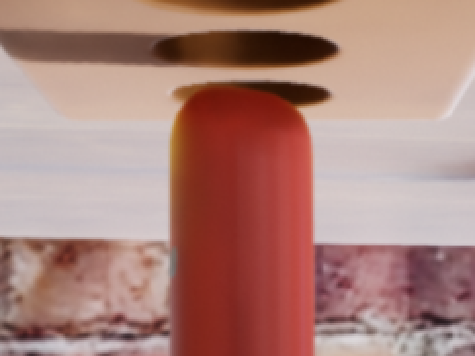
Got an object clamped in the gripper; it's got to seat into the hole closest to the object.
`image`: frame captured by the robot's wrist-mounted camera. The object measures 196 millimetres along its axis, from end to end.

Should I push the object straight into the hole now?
Not yet. Swing the object's tail end 4 degrees right and 5 degrees away from the camera, pivoting on its leading end. Then guide it straight in.
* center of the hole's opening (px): [245, 49]
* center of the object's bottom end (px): [240, 92]
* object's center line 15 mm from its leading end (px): [229, 234]
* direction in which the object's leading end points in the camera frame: [0.08, -0.89, 0.44]
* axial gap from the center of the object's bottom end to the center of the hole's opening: 5 mm
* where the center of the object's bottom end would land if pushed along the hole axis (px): [240, 50]
